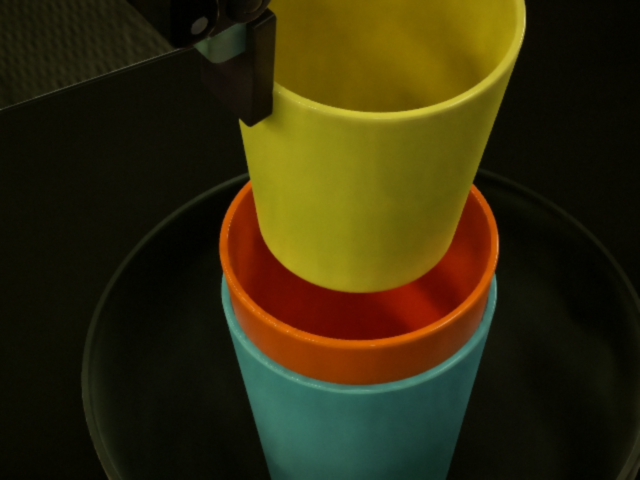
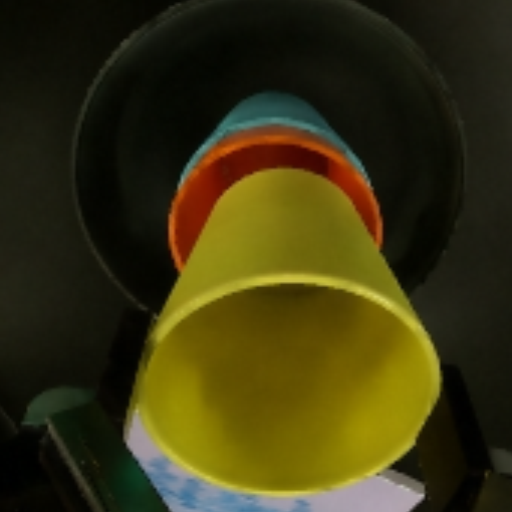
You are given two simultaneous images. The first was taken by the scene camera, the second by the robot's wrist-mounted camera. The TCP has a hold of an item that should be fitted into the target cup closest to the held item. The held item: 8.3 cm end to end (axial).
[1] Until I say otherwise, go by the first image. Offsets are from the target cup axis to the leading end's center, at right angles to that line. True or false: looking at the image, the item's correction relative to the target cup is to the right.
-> True

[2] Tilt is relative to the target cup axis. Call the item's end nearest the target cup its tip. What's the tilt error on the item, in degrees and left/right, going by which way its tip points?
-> 3° left

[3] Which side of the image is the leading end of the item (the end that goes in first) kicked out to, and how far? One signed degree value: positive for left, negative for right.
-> 3°

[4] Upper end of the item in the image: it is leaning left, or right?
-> right

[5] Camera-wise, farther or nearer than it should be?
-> Farther

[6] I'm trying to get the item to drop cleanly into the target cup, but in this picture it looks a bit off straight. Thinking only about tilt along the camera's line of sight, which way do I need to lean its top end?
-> Away from the camera

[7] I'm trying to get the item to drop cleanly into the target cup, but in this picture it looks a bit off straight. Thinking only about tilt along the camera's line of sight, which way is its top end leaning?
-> Toward the camera
